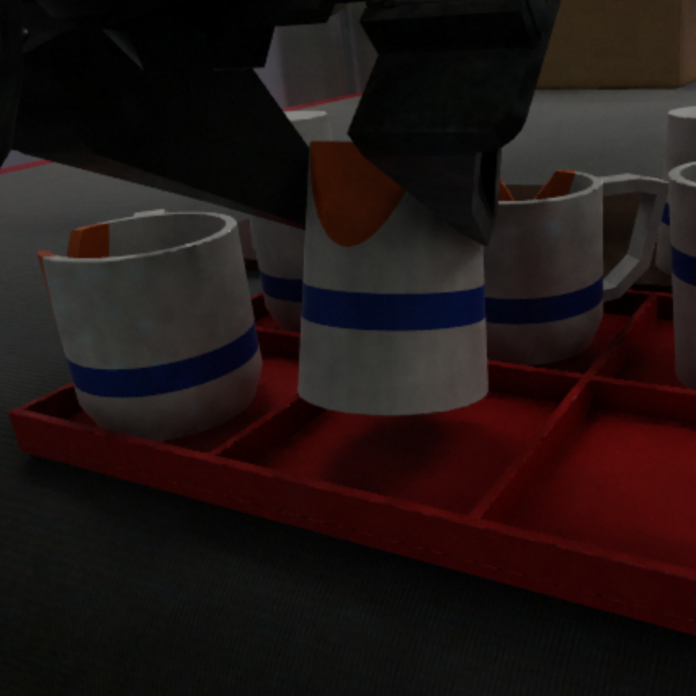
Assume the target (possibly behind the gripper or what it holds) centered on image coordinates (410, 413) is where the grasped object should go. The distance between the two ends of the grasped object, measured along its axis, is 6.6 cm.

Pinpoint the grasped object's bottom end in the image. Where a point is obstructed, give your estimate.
(394, 388)
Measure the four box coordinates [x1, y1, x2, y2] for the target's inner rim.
[213, 347, 581, 516]
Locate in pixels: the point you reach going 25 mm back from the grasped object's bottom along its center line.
(394, 299)
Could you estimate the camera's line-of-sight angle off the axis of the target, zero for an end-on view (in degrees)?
63
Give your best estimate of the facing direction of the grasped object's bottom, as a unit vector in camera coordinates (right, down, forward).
[-0.03, 0.98, 0.18]
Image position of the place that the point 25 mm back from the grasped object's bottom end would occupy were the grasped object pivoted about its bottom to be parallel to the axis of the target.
(384, 304)
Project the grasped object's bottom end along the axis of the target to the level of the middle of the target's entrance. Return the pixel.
(397, 417)
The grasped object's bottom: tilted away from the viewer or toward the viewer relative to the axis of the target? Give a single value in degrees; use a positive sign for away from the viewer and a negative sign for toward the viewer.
-11
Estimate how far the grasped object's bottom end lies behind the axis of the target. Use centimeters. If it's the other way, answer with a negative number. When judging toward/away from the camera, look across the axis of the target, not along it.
-0.1
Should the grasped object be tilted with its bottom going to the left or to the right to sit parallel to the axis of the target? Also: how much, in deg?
7° right
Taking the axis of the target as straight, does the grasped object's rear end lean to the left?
no
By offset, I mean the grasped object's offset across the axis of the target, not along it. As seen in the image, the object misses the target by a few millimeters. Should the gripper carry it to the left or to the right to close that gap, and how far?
To the right, 4 mm
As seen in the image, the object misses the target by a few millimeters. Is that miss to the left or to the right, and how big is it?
To the left, 4 mm
